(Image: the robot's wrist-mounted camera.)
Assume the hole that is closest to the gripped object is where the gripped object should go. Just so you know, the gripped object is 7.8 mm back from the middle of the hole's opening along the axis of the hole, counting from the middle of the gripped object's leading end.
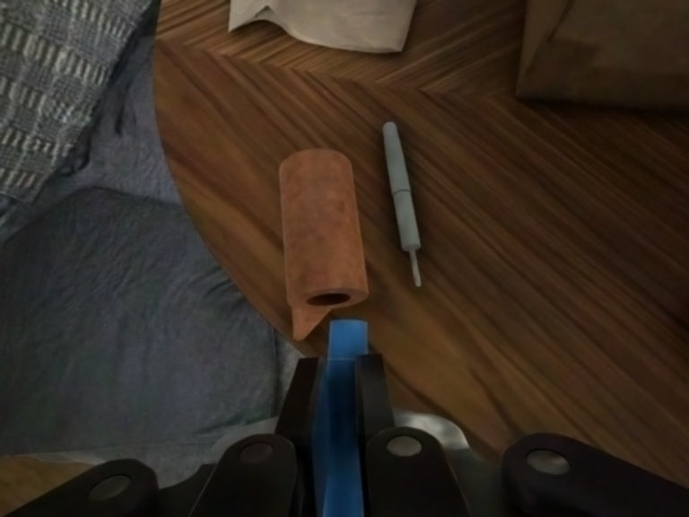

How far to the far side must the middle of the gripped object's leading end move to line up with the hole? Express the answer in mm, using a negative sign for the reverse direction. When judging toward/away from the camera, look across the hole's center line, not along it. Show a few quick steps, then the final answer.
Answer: Leading end at (348, 322), hole at (328, 299)
Gap along the axis ≈ 7.8 mm
Pushed straight in, it lands at (345, 295)
Its miss has a component of 2.7 px to the near side
Scale that way ≈ 0.9 px/mm
Offset = 2.7 / 0.9 = 3.0 mm
Answer: 3.0
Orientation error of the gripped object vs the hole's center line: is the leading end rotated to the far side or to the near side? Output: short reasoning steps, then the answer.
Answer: If it were straight, the gripped object would be seen about 79° from end-on
It's seen about 83° from end-on
Its tail end leans 83 - 79 = 4° to the far side, so its leading end points to the near side
Answer: Near side
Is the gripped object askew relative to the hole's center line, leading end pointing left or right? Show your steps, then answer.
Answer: Leading end at (348, 322)
30 mm back along its center line: (345, 437)
If it were straight, that would be at (362, 438)
The difference has a component of 16.4 px left
At about 3.89 px/mm, that's 16.4 / 3.89 = 4.2 mm
Its tail end leans asin(4.2 / 30) = 8° that way, so its leading end points right
Answer: Right
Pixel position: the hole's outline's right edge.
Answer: (351, 297)
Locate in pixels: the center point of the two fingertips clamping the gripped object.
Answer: (344, 392)
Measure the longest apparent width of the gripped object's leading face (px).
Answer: 37 px
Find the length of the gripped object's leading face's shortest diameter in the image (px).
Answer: 5 px
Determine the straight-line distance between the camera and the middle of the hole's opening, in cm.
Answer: 12.0 cm
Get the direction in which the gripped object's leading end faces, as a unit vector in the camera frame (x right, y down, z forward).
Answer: [0.03, -0.96, 0.28]
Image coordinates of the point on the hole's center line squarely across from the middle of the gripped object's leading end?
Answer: (331, 326)
